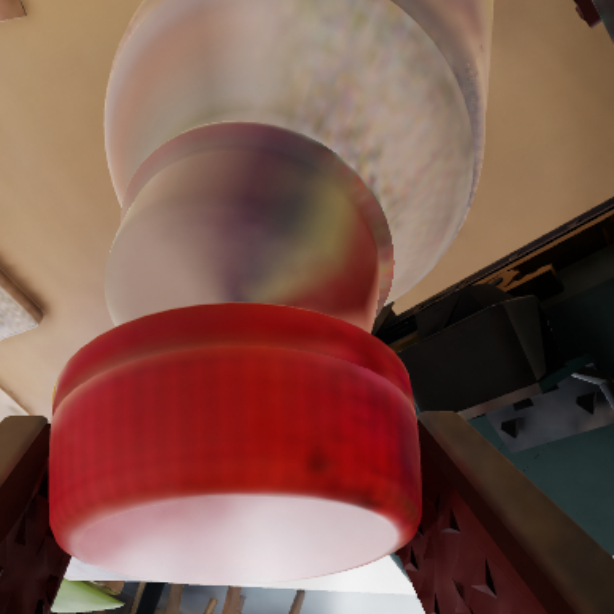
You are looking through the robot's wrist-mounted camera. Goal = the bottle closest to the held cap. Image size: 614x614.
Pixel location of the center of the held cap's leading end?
[234, 410]
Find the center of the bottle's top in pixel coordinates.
[232, 325]
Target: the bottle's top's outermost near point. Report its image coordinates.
[265, 212]
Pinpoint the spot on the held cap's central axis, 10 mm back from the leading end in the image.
[236, 488]
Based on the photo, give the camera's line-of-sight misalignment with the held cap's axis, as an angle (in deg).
61
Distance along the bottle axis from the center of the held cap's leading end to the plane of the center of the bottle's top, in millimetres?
13.7 mm
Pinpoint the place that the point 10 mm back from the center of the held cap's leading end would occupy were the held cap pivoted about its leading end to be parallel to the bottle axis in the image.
[212, 480]
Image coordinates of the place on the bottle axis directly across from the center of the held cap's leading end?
[204, 405]
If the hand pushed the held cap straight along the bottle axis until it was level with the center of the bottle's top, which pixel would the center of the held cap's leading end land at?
[259, 330]
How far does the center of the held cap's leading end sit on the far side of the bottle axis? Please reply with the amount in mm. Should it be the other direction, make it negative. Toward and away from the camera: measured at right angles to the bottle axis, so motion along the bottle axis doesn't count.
-0.9
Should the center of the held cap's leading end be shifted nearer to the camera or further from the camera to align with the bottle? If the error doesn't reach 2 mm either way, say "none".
none
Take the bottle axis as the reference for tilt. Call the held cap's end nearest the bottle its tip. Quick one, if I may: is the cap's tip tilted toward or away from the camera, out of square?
Toward
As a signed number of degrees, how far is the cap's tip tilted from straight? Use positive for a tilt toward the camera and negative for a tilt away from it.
+5°
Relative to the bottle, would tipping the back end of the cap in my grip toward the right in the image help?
No
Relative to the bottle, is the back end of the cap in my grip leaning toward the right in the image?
Yes
